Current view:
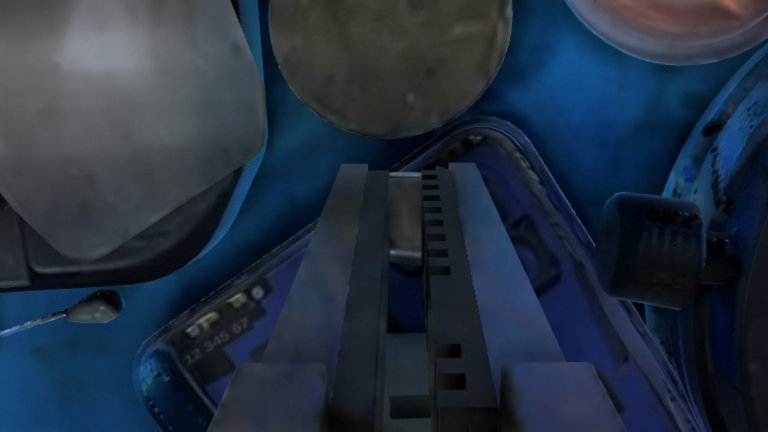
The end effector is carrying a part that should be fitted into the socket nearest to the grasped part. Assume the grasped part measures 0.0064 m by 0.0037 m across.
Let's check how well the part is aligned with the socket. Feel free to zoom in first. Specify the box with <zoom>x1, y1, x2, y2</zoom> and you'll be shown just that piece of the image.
<zoom>170, 12, 590, 432</zoom>
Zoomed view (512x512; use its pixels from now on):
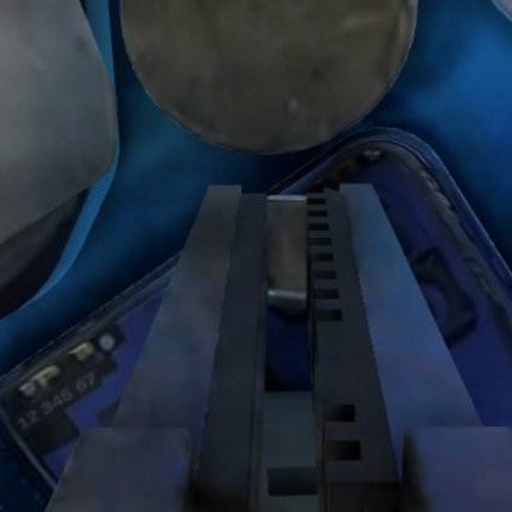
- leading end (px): (290, 305)
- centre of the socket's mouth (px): (312, 480)
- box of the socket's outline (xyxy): [267, 465, 361, 496]
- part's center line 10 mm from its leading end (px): (291, 219)
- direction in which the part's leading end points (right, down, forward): [0.00, 0.99, 0.17]
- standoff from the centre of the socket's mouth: 20 mm
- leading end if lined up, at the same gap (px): (308, 312)
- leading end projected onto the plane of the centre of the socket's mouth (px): (295, 467)
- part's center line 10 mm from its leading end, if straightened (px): (288, 219)
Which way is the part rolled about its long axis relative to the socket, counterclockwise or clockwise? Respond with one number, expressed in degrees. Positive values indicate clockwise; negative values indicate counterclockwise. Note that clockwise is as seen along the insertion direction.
11
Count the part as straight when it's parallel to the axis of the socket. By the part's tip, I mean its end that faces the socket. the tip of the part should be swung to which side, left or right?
right
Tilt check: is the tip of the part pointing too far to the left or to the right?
left
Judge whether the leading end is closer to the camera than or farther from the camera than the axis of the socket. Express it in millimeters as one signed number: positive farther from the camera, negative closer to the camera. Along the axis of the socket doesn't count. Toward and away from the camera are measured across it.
4
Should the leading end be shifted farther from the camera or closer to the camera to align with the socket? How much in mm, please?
4 mm closer
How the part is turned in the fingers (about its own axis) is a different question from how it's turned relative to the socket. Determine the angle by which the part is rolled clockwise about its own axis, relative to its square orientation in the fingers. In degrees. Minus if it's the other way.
10
